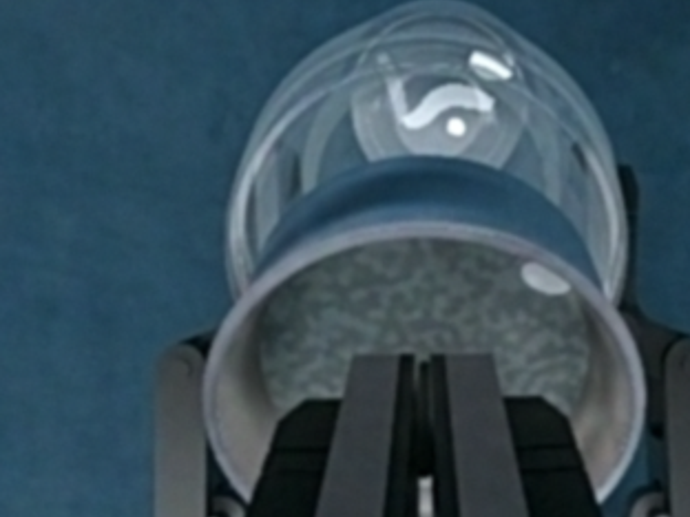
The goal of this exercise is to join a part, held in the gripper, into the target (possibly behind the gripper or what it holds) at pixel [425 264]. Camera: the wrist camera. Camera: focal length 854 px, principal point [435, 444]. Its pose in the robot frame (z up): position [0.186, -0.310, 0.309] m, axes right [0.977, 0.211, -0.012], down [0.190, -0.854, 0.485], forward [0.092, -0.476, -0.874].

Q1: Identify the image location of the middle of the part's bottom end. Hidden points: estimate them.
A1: [425, 326]
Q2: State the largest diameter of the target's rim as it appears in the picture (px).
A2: 358
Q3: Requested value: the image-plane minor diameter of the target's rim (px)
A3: 343
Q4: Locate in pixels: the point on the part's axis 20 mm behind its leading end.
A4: [424, 417]
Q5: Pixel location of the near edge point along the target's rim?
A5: [438, 72]
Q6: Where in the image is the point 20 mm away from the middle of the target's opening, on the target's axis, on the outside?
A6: [422, 310]
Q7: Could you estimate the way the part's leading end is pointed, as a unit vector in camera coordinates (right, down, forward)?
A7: [-0.01, -0.65, 0.76]
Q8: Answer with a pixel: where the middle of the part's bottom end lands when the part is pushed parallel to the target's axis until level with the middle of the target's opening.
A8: [427, 282]
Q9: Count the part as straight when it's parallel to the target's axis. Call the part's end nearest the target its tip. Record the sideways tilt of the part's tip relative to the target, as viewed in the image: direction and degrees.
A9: Left, 2°
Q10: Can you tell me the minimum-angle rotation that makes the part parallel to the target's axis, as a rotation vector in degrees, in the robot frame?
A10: [-11, -3, 0]
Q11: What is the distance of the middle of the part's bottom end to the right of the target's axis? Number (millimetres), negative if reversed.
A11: 0.5
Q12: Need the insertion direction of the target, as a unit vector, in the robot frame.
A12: [0.00, 0.00, -1.00]
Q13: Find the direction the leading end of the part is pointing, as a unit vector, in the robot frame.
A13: [-0.06, 0.19, -0.98]
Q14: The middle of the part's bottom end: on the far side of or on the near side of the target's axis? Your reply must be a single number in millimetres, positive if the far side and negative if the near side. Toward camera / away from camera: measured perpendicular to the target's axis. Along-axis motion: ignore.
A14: 2.8
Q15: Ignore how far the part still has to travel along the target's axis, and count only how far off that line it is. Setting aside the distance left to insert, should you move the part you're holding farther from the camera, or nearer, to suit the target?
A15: Nearer
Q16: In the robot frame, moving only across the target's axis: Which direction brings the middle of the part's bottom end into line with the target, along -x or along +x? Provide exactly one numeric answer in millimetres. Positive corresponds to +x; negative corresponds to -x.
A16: -0.9
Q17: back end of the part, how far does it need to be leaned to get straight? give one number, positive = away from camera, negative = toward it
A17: -11°
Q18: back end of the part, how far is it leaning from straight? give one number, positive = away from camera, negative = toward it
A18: +11°
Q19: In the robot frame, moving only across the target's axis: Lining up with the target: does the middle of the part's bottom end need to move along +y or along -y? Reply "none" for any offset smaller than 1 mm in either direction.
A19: +y
